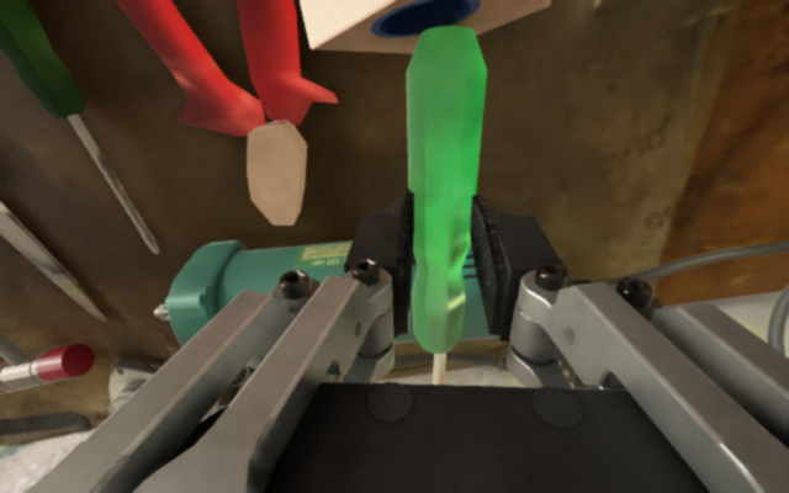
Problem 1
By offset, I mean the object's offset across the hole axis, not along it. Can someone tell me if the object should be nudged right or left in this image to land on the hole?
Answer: It should be nudged left.

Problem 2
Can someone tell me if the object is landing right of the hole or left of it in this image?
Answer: It's landing right of it.

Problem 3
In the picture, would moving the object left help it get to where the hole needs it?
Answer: Yes

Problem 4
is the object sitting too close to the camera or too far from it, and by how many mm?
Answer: too far from the camera, 9 mm

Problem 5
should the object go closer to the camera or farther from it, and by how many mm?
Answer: closer to the camera, 9 mm

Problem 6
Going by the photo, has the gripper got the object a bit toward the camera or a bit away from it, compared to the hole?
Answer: A bit away from the camera, 9 mm.

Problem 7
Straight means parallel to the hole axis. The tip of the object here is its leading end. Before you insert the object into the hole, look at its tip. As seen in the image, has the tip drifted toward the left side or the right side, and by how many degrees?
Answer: The right side, 10 degrees
